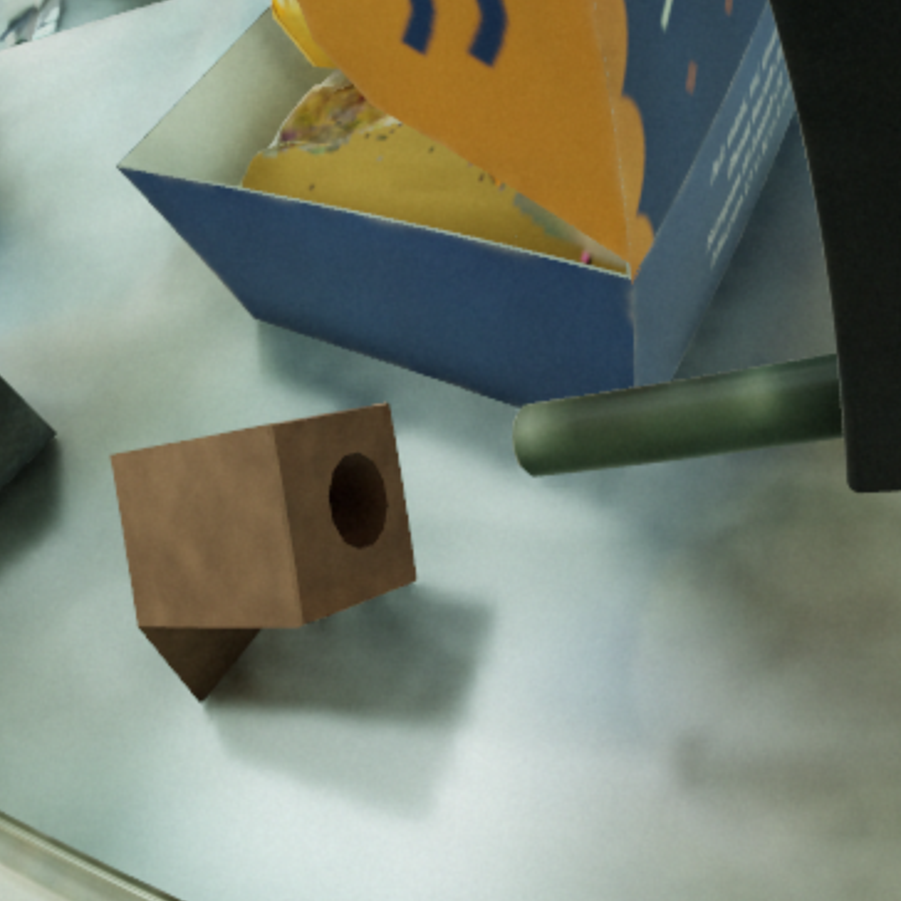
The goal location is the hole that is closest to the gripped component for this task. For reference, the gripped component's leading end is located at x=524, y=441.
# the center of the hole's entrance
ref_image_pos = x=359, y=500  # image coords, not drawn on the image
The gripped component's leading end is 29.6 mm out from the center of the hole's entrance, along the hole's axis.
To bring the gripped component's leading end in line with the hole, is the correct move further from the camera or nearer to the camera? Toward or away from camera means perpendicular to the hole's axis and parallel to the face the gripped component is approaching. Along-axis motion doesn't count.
further
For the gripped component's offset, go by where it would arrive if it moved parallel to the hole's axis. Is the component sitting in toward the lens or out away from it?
in
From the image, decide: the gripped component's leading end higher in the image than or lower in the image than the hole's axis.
higher
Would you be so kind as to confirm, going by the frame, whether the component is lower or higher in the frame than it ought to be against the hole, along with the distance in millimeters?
Higher, 4.2 mm
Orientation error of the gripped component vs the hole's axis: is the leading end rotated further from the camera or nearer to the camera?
nearer
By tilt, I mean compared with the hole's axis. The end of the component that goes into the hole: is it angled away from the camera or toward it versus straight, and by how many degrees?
Toward the camera, 4.1°
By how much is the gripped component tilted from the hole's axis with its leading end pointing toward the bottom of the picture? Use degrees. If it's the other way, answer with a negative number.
-1.8
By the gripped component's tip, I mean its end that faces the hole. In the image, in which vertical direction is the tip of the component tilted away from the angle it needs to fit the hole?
Up
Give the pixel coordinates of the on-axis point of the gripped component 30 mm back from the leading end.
x=773, y=405
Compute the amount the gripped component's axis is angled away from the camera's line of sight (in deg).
65.7°
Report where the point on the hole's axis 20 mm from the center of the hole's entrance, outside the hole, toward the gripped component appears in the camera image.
x=483, y=484
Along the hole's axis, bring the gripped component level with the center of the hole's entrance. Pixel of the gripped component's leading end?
x=329, y=472
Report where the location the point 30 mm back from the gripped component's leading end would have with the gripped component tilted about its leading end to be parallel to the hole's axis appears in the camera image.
x=768, y=396
